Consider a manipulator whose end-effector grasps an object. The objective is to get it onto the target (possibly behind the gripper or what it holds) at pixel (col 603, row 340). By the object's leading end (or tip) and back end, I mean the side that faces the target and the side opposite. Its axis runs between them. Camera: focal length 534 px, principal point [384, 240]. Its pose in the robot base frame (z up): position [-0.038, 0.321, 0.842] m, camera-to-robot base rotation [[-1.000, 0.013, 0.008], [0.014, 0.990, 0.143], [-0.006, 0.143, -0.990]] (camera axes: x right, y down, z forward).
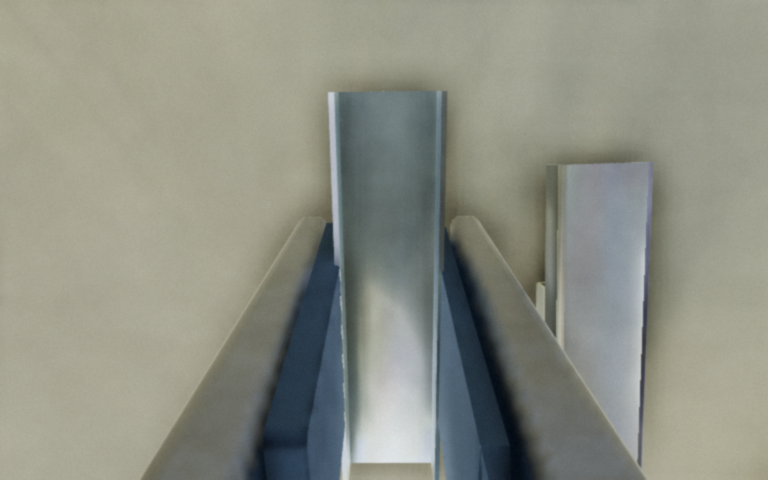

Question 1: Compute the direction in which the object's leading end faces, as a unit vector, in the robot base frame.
[0.00, -0.13, -0.99]
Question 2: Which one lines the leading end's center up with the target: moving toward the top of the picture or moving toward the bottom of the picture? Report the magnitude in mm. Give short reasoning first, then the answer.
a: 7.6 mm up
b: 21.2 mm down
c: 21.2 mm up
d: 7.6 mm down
Leading end at [389, 293], target at [603, 340]
Gap along the axis ≈ 4.2 mm
Pushed straight on, it lands at [389, 286]
Its miss has a component of 53.1 px toward the top of the picture
Scale that way ≈ 7.03 px/mm
Offset = 53.1 / 7.03 = 7.6 mm
So: d
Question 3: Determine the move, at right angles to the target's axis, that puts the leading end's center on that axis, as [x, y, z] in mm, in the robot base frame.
[-29.6, 8.0, 0.0]
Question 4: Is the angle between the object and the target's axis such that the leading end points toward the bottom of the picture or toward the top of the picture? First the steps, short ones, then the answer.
Leading end at [389, 293]
10 mm back along its center line: [389, 327]
If it were straight, that would be at [389, 315]
The difference has a component of 11.4 px toward the bottom of the picture
At about 8.7 px/mm, that's 11.4 / 8.7 = 1.3 mm
Its back end leans asin(1.3 / 10) = 7° that way, so its leading end points toward the top of the picture
So: Up
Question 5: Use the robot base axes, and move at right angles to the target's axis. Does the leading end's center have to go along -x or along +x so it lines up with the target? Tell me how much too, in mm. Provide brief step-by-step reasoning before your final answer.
Move right ≈ 29.7 mm, along [-1.00, 0.01, 0.00]
Move toward the bottom of the picture ≈ 7.6 mm, along [0.01, 1.00, 0.00]
x: 29.7 × -1.0 + 7.6 × 0.01 = -29.6 mm
So: -x, 29.6 mm
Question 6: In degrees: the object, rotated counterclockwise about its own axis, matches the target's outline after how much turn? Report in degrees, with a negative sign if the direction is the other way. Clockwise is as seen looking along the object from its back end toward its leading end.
+1
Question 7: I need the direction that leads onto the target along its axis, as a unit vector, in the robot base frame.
[0.00, 0.00, -1.00]
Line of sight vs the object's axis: 22°
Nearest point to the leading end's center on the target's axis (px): [615, 350]
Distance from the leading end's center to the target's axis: 30.7 mm
